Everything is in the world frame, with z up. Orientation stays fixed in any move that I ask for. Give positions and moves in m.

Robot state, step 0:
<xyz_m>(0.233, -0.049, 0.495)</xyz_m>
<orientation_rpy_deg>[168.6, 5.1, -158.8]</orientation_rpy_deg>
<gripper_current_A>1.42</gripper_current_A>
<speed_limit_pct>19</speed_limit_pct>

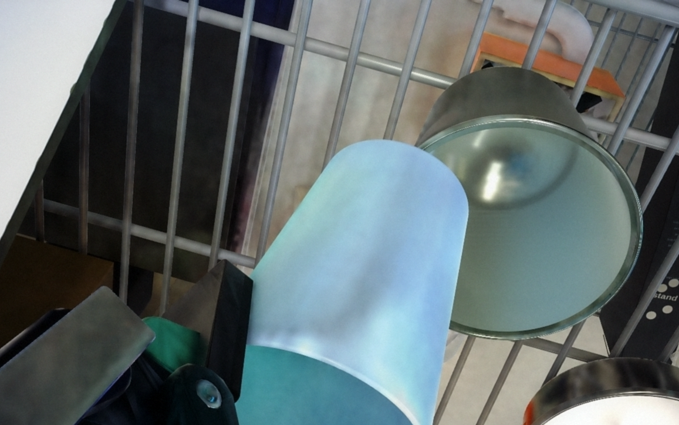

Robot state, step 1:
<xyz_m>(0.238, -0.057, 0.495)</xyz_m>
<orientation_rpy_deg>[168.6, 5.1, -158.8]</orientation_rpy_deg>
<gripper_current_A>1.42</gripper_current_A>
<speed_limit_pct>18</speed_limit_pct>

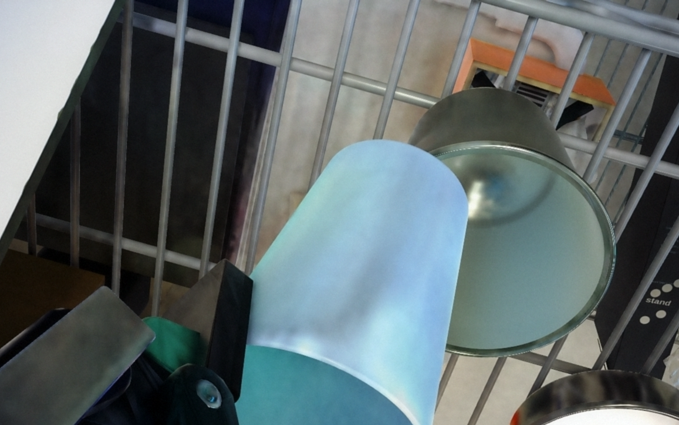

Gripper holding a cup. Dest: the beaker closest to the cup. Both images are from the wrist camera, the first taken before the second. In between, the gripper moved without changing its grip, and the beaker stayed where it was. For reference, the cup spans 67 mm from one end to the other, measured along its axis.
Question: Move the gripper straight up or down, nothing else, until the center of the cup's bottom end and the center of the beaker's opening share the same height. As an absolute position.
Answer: (0.238, -0.057, 0.484)

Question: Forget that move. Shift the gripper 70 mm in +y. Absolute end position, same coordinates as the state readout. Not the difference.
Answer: (0.238, 0.013, 0.495)

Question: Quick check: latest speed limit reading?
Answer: 18%
